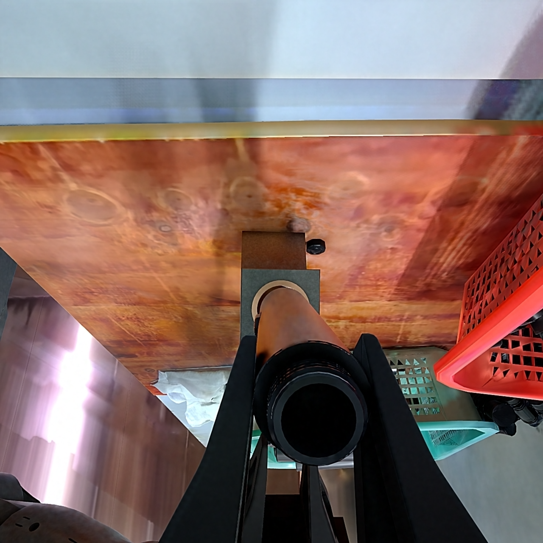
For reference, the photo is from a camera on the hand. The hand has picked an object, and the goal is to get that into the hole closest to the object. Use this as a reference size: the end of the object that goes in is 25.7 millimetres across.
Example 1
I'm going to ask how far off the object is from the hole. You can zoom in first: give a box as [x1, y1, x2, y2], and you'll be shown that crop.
[230, 260, 350, 380]
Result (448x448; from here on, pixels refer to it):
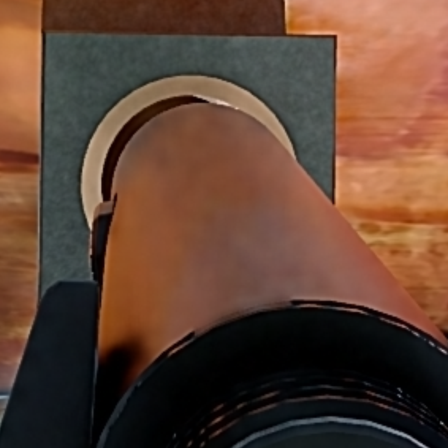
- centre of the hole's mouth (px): [190, 184]
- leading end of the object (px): [203, 194]
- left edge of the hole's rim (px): [101, 185]
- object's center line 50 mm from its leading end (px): [223, 256]
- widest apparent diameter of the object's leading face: 185 px
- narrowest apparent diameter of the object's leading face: 182 px
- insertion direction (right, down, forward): [-0.07, 0.02, 1.00]
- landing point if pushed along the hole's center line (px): [189, 184]
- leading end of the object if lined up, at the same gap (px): [204, 194]

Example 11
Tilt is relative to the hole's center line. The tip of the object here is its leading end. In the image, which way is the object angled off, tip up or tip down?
Tip up

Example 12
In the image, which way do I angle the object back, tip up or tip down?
Tip down

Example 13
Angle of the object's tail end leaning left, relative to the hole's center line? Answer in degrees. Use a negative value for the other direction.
3

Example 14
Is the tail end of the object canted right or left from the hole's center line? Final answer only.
left
